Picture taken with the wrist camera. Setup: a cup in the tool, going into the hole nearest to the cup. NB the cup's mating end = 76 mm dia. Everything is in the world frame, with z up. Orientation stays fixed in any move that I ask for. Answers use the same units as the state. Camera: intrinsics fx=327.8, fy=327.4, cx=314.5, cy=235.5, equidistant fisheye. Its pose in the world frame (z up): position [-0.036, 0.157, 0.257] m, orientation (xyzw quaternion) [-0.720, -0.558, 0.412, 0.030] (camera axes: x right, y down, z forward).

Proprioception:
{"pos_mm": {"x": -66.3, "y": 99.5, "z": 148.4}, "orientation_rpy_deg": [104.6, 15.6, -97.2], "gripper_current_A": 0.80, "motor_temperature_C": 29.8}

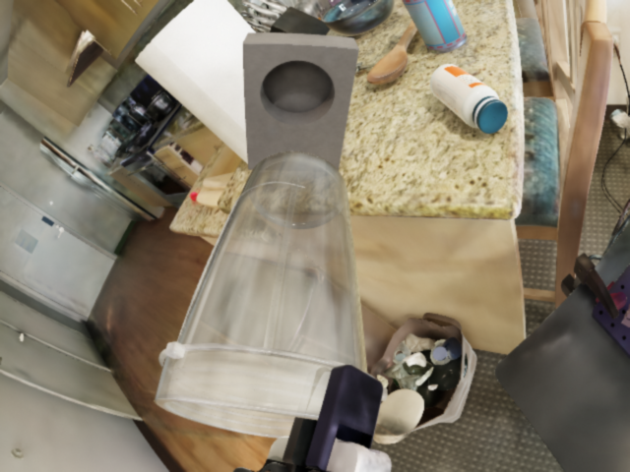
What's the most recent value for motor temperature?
29.8 C
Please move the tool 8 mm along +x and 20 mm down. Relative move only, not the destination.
{"x": 8.0, "y": 0.0, "z": -20.0}
